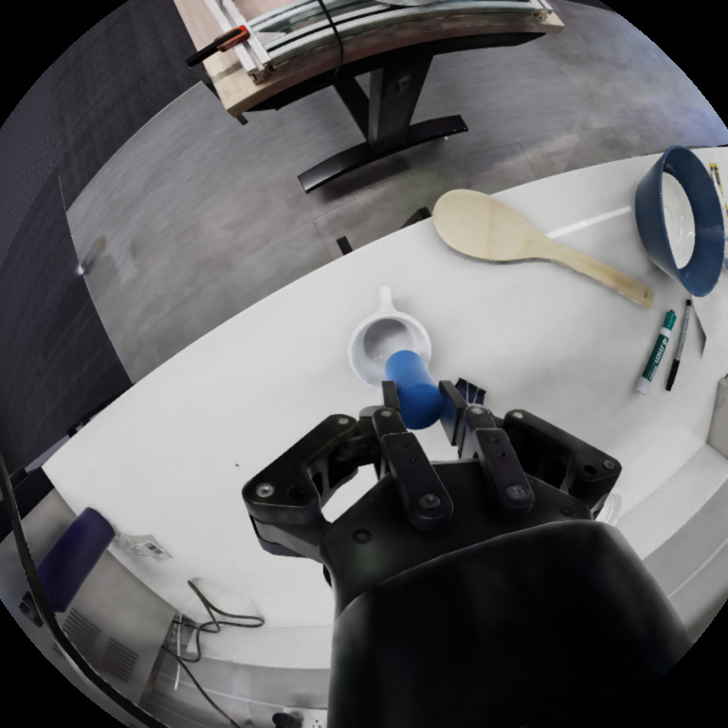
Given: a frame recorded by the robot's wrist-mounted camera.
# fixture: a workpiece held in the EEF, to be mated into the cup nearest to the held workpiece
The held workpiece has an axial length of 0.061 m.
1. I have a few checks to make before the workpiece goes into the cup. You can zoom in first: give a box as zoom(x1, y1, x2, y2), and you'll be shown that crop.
zoom(320, 280, 480, 440)
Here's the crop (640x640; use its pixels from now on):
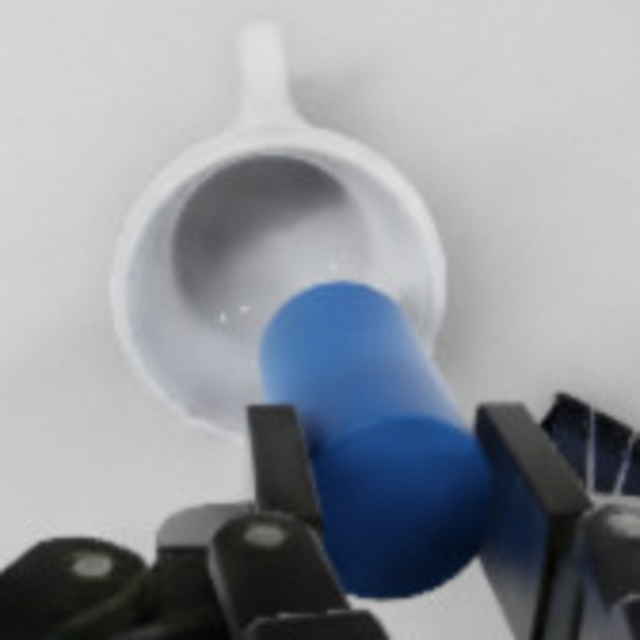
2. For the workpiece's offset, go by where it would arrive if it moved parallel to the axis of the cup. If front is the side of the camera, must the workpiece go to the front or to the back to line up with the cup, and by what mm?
To the front, 11.7 mm.
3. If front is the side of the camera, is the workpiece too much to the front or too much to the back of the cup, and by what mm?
Too much to the back, 11.7 mm.
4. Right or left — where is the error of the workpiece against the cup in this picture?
Right
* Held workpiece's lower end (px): (337, 356)
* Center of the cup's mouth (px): (282, 300)
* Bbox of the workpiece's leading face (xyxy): [258, 280, 416, 428]
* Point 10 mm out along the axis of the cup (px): (286, 317)
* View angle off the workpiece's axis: 22 degrees
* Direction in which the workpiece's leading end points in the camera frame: [-0.01, -0.34, 0.94]
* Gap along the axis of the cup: 5.3 mm
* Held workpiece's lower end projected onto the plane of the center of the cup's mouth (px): (334, 347)
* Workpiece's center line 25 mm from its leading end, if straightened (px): (356, 407)
